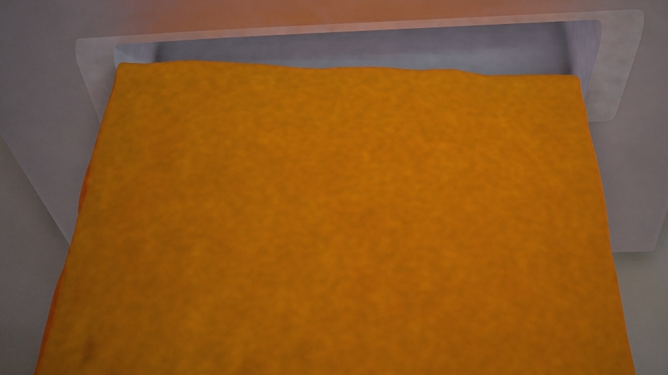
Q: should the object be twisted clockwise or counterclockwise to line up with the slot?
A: counterclockwise

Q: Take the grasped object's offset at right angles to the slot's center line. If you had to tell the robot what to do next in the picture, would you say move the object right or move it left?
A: I'd say move it right.

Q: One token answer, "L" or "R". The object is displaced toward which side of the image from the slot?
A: L

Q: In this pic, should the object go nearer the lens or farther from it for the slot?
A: Nearer

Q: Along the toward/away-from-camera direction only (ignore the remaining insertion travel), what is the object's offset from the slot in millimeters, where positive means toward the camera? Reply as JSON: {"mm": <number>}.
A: {"mm": -4}
